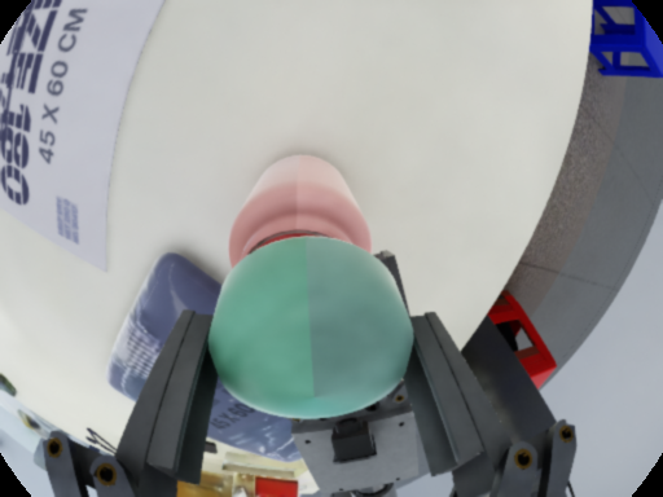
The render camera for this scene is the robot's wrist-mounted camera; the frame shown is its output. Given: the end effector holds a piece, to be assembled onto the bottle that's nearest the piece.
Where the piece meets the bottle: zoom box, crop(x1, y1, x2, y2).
crop(150, 90, 460, 400)
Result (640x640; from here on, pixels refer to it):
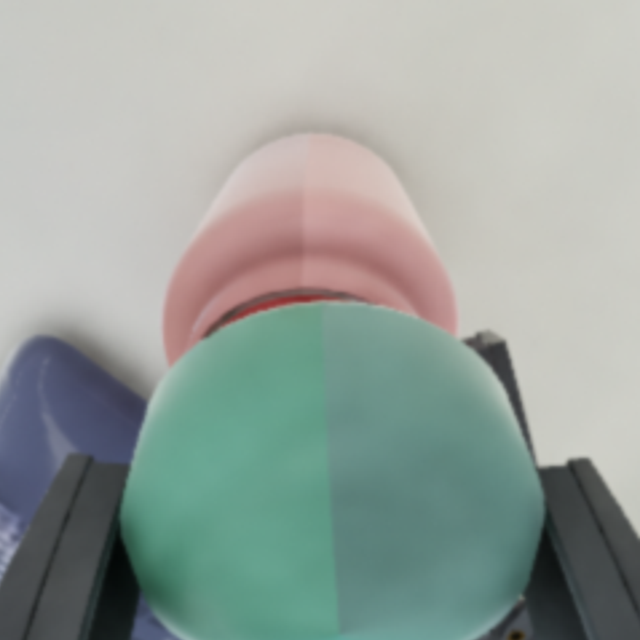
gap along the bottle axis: 15.2 mm
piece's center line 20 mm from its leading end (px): x=333, y=531
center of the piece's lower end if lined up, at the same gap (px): x=308, y=440

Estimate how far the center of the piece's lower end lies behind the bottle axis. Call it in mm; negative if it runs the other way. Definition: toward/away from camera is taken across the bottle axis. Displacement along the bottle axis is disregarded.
+3.9

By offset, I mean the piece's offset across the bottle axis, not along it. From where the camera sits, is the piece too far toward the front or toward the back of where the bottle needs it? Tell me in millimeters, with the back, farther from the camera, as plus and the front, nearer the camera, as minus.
+3.9 mm
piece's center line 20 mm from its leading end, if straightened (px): x=332, y=531
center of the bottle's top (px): x=308, y=395
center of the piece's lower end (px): x=329, y=455
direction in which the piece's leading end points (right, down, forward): [-0.10, -0.49, 0.87]
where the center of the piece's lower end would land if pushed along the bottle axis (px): x=327, y=409
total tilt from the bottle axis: 0.3°
